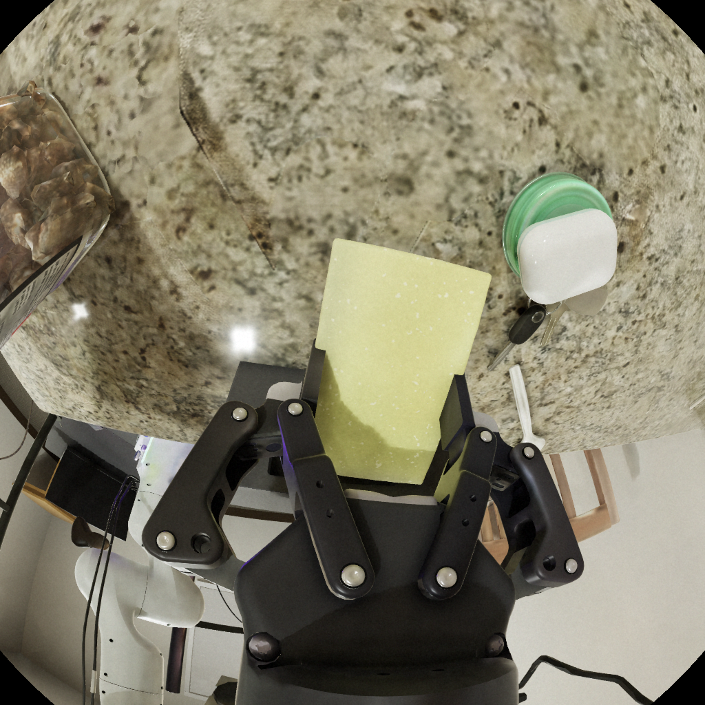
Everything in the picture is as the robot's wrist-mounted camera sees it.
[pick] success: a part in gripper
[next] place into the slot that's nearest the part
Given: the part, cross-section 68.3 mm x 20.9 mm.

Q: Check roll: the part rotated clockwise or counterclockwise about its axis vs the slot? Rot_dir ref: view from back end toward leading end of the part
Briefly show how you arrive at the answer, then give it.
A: Across its leading end, its midline runs from [299, 458] to [418, 474]
Matched to the slot, that would run from [299, 460] to [418, 471]
So it's rolled about 4° clockwise
Answer: Clockwise
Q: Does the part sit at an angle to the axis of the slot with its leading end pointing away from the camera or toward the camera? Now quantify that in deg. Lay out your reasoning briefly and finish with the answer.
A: If it were straight, the part would be seen about 29° from end-on
It's seen about 51° from end-on
Its back end leans 51 - 29 = 22° away from the camera, so its leading end points toward the camera
Answer: Toward, 22 degrees
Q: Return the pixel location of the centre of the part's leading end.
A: [360, 467]
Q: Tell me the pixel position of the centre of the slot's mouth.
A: [333, 462]
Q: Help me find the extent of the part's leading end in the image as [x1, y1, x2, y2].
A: [297, 447, 422, 486]
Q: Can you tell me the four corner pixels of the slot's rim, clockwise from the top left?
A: [273, 436], [394, 448], [397, 486], [266, 474]
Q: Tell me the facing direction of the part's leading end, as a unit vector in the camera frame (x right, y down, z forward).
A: [-0.19, 0.93, 0.33]
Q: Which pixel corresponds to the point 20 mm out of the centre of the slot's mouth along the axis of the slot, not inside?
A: [338, 444]
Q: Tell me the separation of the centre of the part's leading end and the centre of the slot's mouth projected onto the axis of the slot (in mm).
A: 4.1 mm
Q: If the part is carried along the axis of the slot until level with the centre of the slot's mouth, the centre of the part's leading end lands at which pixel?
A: [359, 470]
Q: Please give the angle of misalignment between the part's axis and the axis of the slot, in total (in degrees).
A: 22 degrees
